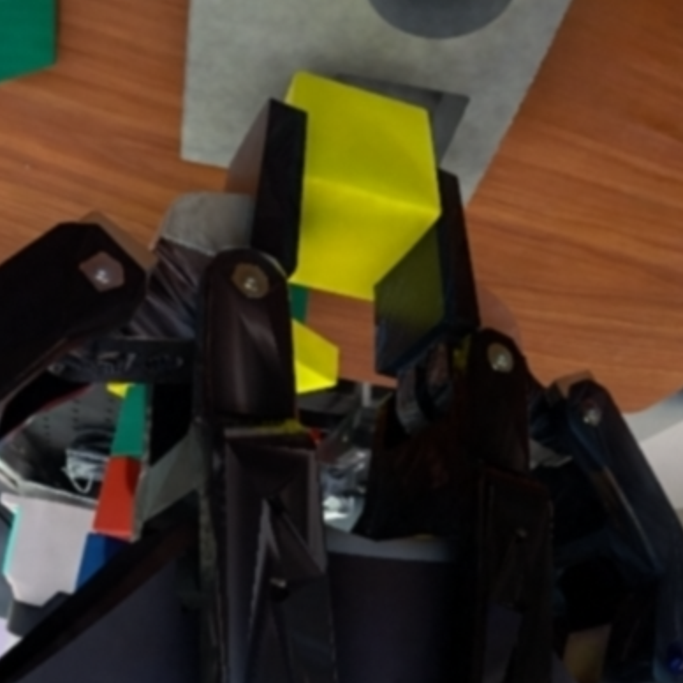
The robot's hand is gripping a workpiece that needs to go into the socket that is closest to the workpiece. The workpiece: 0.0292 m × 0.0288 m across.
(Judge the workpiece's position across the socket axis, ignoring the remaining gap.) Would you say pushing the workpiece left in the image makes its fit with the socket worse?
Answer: Yes
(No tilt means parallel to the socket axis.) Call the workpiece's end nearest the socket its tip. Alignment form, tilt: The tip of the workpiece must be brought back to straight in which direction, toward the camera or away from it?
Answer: The tip must be brought back 6° toward the camera.
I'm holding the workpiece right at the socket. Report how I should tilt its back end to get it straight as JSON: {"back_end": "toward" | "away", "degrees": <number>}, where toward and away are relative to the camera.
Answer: {"back_end": "away", "degrees": 6}
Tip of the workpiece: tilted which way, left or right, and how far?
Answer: 2° to the left
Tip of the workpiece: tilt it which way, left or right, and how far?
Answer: 2° to the right
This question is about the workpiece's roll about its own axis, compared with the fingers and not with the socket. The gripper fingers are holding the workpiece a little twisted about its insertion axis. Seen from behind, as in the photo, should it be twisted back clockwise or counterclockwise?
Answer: Clockwise
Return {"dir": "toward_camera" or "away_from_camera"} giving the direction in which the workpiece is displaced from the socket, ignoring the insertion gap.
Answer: {"dir": "toward_camera"}
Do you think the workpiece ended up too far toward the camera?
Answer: Yes
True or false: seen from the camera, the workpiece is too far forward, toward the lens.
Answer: True
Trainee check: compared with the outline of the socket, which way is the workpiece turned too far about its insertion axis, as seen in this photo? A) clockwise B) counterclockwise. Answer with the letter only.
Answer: A
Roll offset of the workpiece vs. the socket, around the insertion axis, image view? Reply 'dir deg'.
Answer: cw 9
